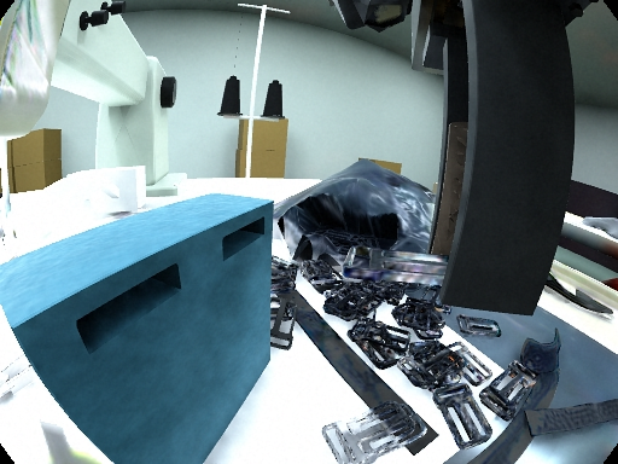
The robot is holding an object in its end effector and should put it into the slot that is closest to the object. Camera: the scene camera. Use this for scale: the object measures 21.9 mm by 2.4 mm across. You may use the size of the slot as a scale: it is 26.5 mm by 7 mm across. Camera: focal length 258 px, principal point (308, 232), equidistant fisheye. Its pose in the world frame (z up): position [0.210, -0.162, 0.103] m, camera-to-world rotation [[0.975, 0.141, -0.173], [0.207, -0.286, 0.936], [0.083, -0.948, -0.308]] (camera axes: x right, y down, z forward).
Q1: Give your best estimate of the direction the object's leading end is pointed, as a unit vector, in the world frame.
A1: [-1.00, 0.06, -0.07]
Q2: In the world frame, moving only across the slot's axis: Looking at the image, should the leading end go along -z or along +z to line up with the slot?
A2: +z
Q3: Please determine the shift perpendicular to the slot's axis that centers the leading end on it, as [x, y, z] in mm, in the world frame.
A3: [0.1, 0.9, 0.7]
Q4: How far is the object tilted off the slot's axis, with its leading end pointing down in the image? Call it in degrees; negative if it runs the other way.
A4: 4
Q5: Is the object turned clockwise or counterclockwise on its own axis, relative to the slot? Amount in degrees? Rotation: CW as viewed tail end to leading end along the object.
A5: clockwise, 4 deg
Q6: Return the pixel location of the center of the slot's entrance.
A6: (246, 236)
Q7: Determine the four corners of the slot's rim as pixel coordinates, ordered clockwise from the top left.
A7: (222, 237), (264, 215), (264, 234), (223, 261)
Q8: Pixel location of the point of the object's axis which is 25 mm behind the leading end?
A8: (434, 267)
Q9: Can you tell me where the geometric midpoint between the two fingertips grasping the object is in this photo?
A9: (473, 282)
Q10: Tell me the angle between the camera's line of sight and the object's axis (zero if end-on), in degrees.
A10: 85 deg
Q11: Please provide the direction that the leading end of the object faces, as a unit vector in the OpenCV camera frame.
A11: [-0.96, -0.09, 0.25]
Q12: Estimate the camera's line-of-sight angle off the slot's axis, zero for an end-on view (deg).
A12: 62 deg
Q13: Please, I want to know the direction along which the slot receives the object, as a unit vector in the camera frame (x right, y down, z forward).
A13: [-0.95, -0.16, 0.25]
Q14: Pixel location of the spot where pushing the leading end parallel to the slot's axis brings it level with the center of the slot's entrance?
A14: (244, 238)
